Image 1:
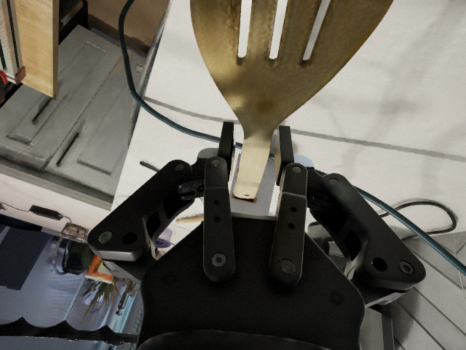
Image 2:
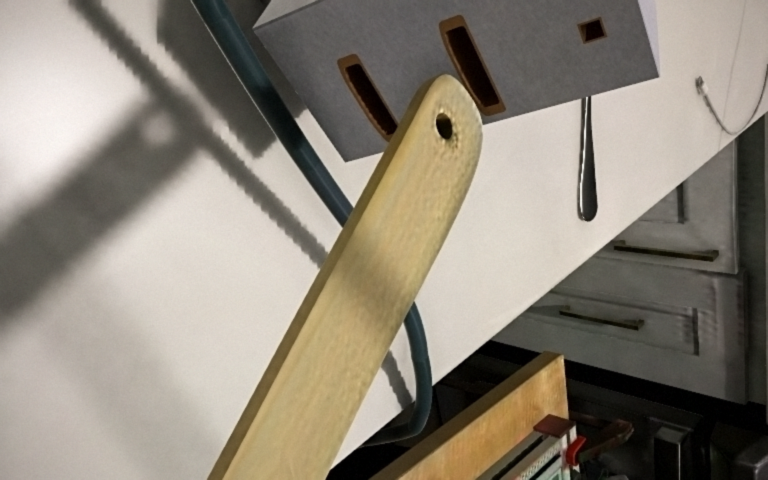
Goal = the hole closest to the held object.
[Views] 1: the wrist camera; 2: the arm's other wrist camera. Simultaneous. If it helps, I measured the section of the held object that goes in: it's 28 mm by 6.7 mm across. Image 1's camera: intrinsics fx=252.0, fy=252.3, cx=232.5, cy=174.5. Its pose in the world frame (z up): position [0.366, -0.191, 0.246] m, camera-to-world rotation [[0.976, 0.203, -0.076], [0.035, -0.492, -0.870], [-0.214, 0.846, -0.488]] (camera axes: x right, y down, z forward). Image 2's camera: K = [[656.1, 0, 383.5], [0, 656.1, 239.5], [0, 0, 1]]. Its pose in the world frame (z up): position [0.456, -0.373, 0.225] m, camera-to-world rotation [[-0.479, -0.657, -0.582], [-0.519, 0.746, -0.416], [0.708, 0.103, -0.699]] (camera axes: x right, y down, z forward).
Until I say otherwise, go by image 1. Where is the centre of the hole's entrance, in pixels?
(244, 197)
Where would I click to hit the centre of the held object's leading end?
(244, 196)
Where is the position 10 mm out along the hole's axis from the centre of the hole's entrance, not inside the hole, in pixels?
(244, 196)
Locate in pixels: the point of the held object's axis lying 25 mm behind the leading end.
(245, 191)
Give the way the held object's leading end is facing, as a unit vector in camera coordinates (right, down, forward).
[0.00, 0.31, 0.95]
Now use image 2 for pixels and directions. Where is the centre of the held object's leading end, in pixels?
(462, 96)
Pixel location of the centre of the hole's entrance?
(471, 69)
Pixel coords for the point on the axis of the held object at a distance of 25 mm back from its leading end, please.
(433, 154)
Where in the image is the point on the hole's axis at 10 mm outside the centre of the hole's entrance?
(466, 88)
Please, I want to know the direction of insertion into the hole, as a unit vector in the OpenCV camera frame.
[0.23, -0.73, 0.64]
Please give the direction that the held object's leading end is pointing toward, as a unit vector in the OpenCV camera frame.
[0.37, -0.75, 0.55]
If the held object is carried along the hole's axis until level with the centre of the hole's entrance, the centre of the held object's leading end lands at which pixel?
(469, 70)
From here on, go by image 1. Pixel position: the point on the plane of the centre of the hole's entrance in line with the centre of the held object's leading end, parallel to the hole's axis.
(244, 197)
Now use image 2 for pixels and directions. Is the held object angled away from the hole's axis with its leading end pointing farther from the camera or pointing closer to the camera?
closer
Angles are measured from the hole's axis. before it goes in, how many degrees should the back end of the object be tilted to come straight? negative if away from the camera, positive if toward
+5°
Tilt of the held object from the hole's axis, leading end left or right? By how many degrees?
8° right
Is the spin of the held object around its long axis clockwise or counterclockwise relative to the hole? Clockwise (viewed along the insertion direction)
counterclockwise
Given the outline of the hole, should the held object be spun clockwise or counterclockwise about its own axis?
clockwise
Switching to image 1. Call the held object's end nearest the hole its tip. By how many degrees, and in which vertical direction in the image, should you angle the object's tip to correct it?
9° up
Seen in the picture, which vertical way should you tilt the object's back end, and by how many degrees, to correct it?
Down, 9°
